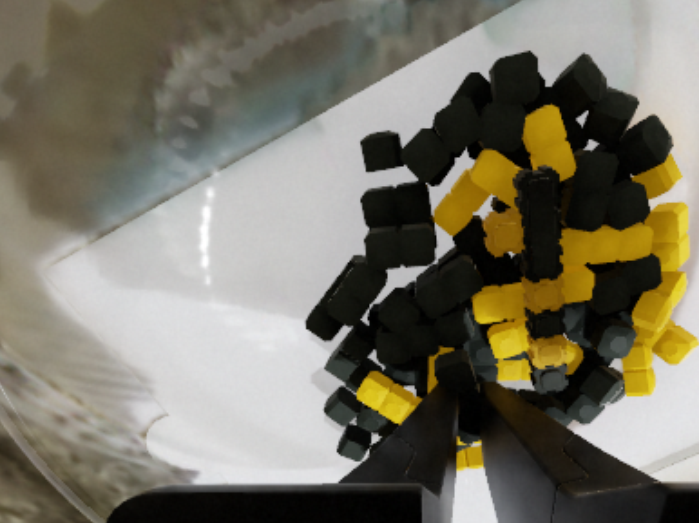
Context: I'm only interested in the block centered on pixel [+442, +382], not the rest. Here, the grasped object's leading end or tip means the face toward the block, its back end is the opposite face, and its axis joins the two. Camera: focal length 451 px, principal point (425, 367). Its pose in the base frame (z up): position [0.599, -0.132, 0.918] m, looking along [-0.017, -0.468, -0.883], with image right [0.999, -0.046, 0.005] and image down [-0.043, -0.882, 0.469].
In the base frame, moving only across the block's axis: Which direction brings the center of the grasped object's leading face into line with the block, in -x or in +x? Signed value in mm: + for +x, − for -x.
-4.9

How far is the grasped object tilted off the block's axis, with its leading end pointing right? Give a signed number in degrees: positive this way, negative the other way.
0

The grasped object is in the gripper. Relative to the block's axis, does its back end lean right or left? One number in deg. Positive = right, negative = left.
0

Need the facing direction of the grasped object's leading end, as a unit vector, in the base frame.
[0.01, 0.02, -1.00]

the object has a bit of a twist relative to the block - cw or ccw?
ccw

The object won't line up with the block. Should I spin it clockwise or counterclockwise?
Spin it 20° clockwise.

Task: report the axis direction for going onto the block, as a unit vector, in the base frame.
[0.00, 0.00, -1.00]

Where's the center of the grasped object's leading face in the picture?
(462, 390)

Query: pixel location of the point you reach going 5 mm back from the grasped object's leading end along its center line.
(464, 401)

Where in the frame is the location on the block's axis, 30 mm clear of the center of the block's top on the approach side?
(448, 455)

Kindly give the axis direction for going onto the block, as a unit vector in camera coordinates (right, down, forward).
[-0.01, -0.47, 0.88]

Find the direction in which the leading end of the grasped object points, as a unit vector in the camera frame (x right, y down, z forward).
[0.00, -0.49, 0.87]

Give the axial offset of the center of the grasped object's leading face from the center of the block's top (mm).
5.0

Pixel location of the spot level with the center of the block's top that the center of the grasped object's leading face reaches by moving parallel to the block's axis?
(461, 380)
